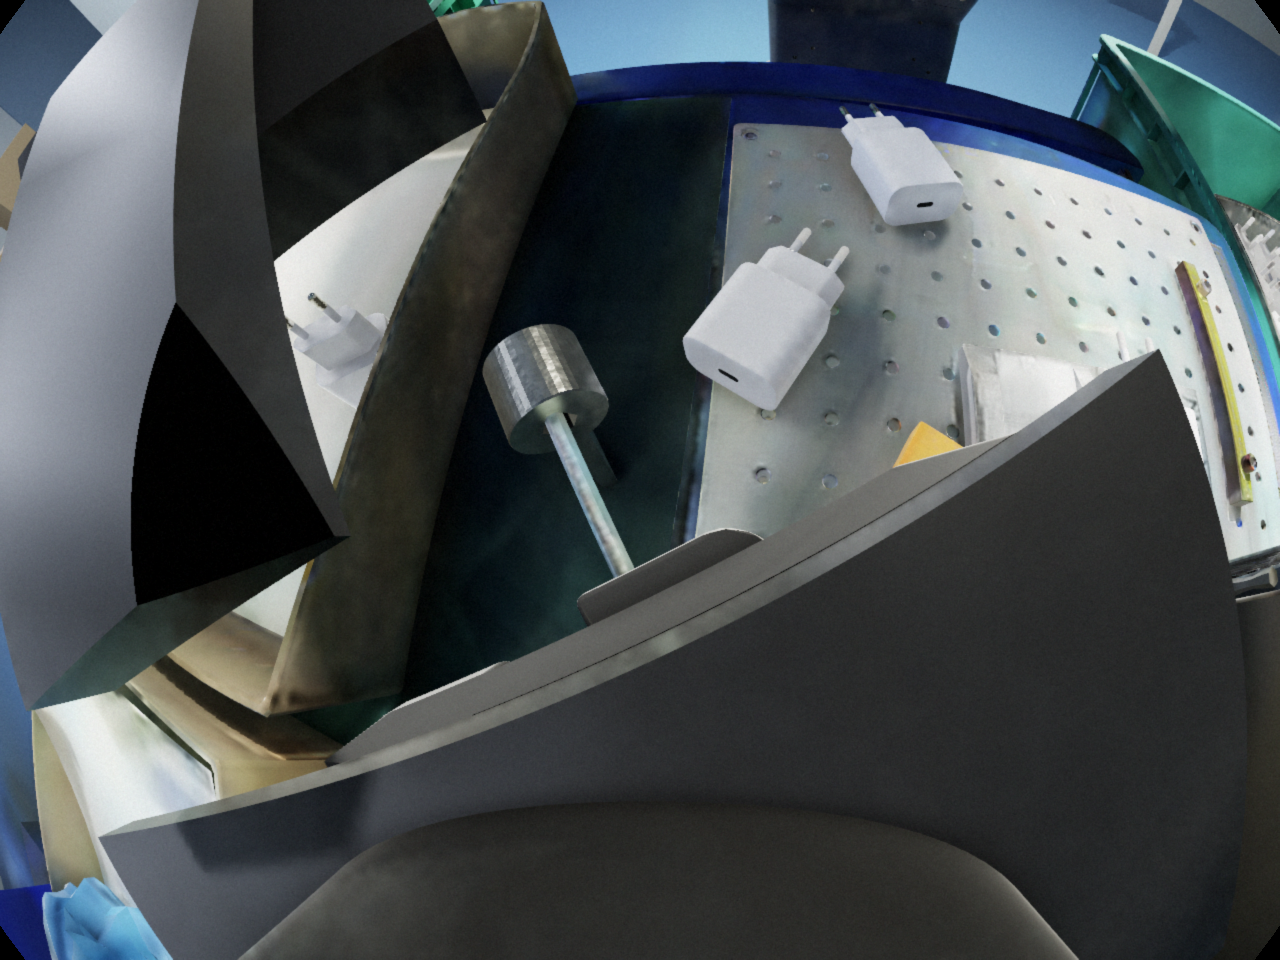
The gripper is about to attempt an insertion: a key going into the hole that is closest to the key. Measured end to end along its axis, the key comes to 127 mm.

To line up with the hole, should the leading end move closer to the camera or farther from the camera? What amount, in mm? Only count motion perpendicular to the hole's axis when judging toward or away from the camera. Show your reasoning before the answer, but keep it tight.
Leading end at (553, 417), hole at (560, 424)
Gap along the axis ≈ 1.3 mm
Pushed straight in, it lands at (552, 414)
Its miss has a component of 12.6 px closer to the camera
Scale that way ≈ 1.71 px/mm
Offset = 12.6 / 1.71 = 7.4 mm
=> Farther, 7.4 mm

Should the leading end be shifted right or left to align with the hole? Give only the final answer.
Right

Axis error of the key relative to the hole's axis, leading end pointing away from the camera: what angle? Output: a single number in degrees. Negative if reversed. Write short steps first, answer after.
Leading end at (553, 417)
30 mm back along its center line: (597, 515)
If it were straight, that would be at (598, 514)
The difference has a component of 1.0 px farther from the camera
At about 1.19 px/mm, that's 1.0 / 1.19 = 0.8 mm
Its tail end leans asin(0.8 / 30) = 2° that way, so its leading end points closer to the camera
=> -2
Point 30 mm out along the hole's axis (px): (602, 516)
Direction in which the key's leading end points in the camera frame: [-0.42, -0.86, 0.30]
